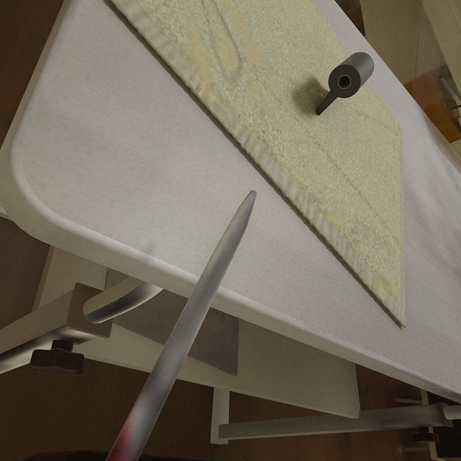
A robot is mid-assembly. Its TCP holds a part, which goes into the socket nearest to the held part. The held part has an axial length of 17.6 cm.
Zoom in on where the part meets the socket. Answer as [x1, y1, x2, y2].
[170, 20, 430, 280]
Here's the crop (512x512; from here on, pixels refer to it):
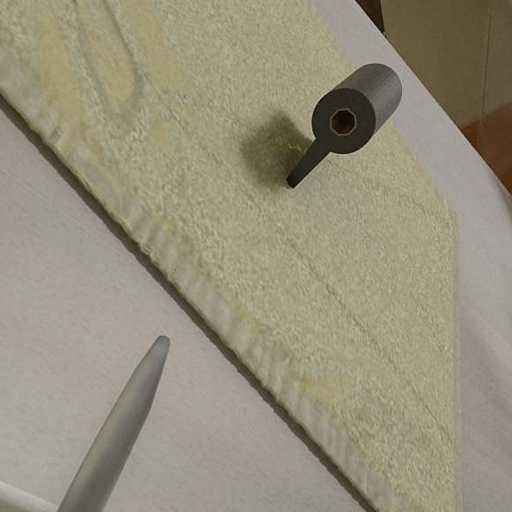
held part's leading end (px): (164, 339)
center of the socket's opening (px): (342, 122)
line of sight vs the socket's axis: 17°
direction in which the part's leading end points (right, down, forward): [0.35, -0.67, 0.66]
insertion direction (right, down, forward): [0.43, -0.49, 0.76]
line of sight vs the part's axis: 43°
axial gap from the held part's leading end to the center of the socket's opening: 165 mm
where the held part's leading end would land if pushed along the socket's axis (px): (359, 132)
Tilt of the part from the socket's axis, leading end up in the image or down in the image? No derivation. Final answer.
up
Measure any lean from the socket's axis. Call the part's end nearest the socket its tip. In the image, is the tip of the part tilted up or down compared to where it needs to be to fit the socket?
up
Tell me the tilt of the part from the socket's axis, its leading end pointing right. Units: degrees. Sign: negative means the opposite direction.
-5
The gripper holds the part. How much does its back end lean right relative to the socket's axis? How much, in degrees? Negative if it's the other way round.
5
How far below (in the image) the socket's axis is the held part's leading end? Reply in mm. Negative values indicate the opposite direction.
3
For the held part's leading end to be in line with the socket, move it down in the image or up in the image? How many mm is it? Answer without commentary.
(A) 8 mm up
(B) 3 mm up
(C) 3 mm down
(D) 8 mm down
B
